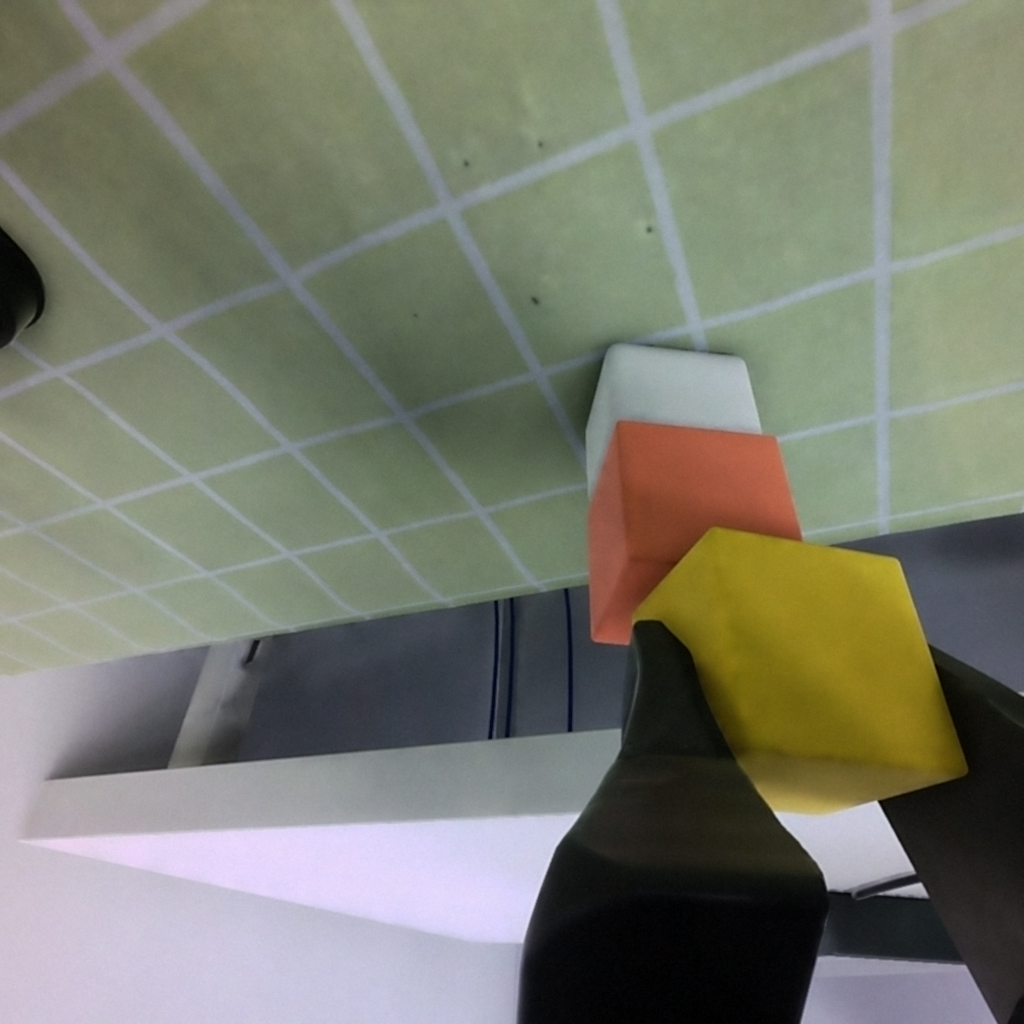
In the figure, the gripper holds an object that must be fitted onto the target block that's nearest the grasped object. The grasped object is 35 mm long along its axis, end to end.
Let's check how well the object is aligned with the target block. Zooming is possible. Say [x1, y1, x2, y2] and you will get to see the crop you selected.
[404, 270, 1024, 890]
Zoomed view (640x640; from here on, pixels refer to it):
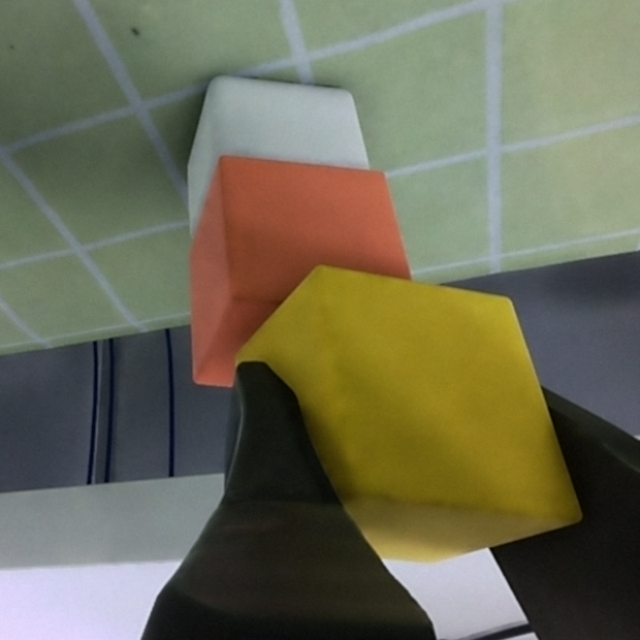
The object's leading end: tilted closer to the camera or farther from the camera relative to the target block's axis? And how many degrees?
3 degrees closer
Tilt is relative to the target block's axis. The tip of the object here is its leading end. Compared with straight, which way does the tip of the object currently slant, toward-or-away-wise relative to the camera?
Toward the camera
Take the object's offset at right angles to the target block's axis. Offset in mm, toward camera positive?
12 mm
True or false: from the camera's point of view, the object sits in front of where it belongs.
True
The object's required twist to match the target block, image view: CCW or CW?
CCW
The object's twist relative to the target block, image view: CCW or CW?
CW
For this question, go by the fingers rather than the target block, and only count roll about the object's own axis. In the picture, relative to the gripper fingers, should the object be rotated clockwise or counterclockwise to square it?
It should be rotated counterclockwise.
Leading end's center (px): (360, 327)
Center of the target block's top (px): (297, 354)
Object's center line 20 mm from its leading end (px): (381, 437)
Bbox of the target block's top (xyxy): [192, 298, 425, 399]
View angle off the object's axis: 63 degrees
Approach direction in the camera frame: [0.05, -0.80, 0.60]
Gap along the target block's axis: 2 mm
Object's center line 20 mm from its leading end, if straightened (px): (381, 435)
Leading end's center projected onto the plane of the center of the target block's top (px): (358, 315)
